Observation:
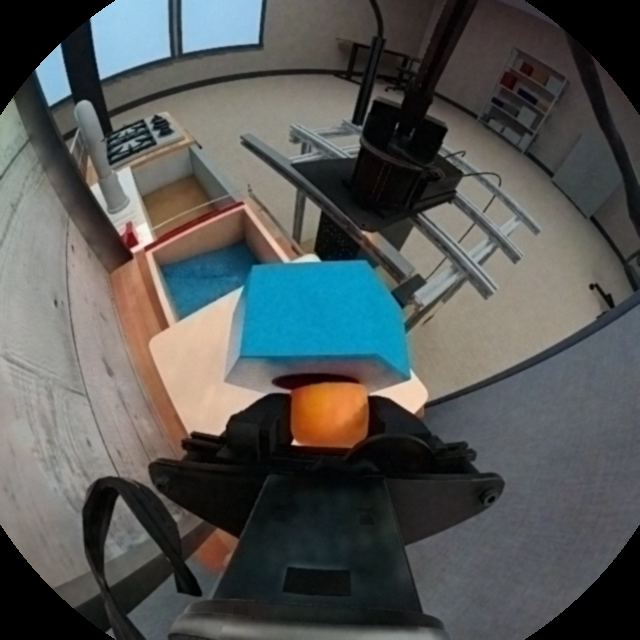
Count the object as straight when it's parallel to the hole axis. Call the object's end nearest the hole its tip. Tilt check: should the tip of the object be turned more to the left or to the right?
right
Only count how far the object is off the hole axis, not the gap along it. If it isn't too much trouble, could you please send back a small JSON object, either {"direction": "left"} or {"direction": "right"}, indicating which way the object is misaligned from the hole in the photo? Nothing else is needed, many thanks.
{"direction": "right"}
